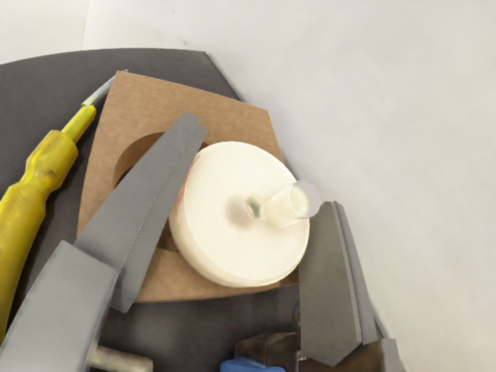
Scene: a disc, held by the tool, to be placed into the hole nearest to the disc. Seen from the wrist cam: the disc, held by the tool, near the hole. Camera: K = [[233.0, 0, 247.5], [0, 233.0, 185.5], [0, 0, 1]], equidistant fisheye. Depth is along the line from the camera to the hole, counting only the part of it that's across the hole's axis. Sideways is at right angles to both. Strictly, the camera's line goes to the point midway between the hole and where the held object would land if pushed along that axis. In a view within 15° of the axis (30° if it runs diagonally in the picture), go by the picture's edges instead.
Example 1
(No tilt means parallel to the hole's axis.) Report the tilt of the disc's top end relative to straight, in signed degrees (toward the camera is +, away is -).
+5°
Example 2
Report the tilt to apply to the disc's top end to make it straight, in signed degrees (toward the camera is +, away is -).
-5°
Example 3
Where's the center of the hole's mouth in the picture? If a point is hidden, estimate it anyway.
[181, 184]
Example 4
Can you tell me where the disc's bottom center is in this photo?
[234, 218]
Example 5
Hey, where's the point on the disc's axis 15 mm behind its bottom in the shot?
[261, 202]
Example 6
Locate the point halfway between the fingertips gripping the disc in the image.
[259, 183]
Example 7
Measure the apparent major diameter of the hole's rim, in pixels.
135 px
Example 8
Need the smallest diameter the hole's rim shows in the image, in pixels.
114 px
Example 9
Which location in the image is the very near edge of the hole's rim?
[134, 232]
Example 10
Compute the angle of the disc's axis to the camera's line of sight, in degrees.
32°
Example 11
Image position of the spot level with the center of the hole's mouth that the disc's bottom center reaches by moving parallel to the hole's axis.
[229, 222]
